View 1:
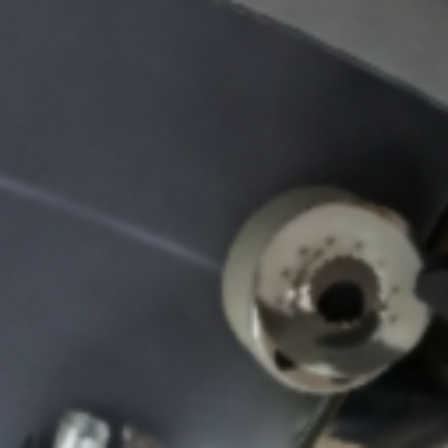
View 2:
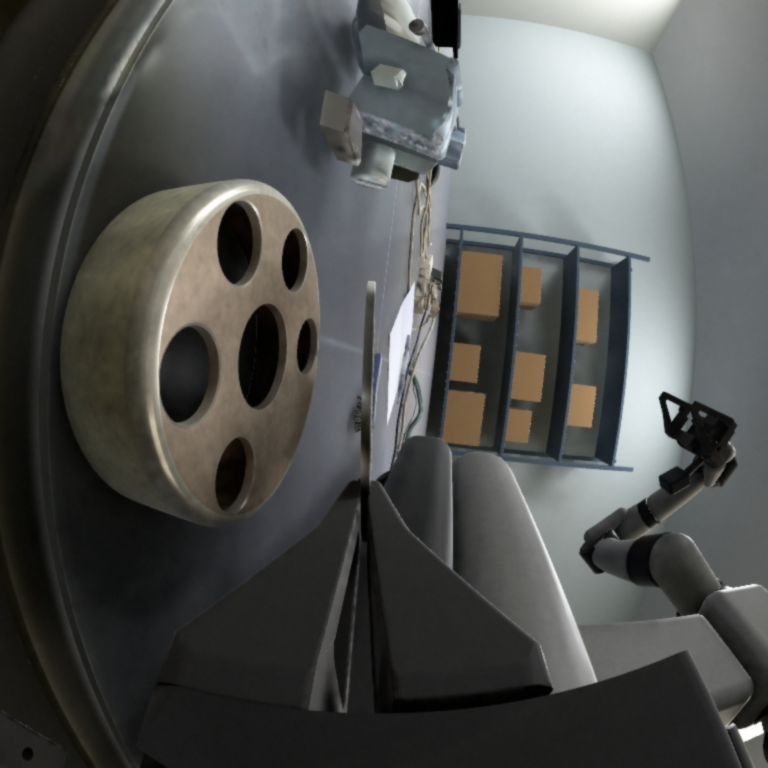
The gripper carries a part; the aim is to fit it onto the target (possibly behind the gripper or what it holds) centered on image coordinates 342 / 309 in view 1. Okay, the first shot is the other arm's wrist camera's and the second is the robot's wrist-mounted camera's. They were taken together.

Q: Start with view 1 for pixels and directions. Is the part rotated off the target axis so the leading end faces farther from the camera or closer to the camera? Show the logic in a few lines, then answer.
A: If it were straight, the part would be seen about 44° from end-on
It's seen about 36° from end-on
Its tail end leans 44 - 36 = 8° closer to the camera, so its leading end points farther from the camera
Final answer: Farther
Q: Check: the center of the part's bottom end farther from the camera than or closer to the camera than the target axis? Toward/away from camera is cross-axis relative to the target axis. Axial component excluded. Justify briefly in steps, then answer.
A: View 1: leading end at [346, 289], target at [342, 309]
View 2: leading end at [365, 411], target at [266, 356]
Let g be the gap along the axis, d the offset away from view 1's camera, and s the offset downward in view 1
s ≈ -8.6 mm
In view 1 it looks -4.2 mm out along the axis: 0.7 g + 0.71 d + 0.01 s = -4.2
In view 2 it looks 36.6 mm out along the axis: 0.9 g - 0.43 d + 0.1 s = 36.6
Solving: g = 26.4 mm, d = -31.8 mm
Final answer: Closer
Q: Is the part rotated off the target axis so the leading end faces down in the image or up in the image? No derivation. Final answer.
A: Up
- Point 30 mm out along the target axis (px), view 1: [376, 343]
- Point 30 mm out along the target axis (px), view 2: [363, 367]
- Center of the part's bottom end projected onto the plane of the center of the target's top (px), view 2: [296, 402]
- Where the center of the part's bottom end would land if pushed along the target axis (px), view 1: [315, 261]
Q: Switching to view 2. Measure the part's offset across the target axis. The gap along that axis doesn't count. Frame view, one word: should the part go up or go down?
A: up
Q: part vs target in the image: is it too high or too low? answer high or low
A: low
